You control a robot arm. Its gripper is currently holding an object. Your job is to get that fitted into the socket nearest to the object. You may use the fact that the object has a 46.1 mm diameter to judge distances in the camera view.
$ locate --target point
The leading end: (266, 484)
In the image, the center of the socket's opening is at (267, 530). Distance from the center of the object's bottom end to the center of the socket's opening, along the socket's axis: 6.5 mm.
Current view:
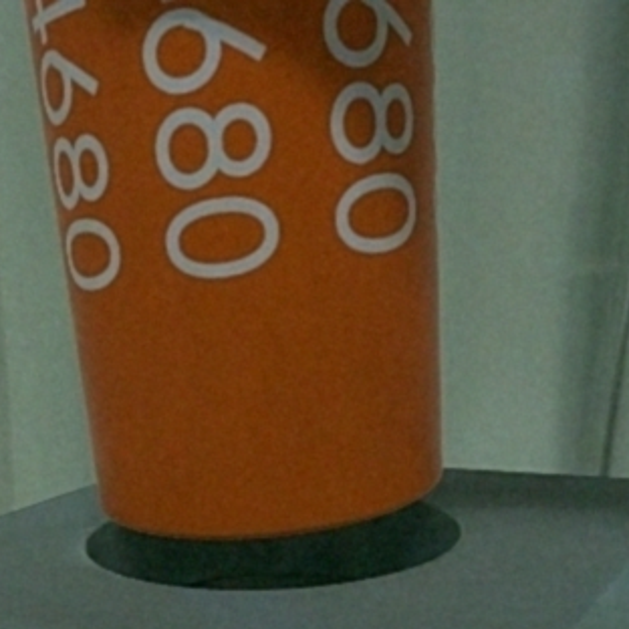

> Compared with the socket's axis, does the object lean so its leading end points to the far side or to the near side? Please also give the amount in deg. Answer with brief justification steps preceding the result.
Leading end at (266, 484)
50 mm back along its center line: (231, 81)
If it were straight, that would be at (250, 82)
The difference has a component of 4.2 px to the near side
At about 1.47 px/mm, that's 4.2 / 1.47 = 2.9 mm
Its top leans asin(2.9 / 50) = 3° that way, so its leading end points to the far side
=> Far side, 3°
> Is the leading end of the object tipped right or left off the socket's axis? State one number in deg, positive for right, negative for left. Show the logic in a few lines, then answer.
Leading end at (266, 484)
50 mm back along its center line: (231, 81)
If it were straight, that would be at (250, 82)
The difference has a component of 19.5 px left
At about 8.43 px/mm, that's 19.5 / 8.43 = 2.3 mm
Its top leans asin(2.3 / 50) = 3° that way, so its leading end points right
=> 3
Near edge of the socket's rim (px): (269, 589)
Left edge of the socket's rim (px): (87, 538)
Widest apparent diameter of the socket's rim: 374 px
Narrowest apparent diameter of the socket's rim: 100 px
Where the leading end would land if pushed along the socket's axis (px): (267, 530)
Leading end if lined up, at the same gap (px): (265, 485)
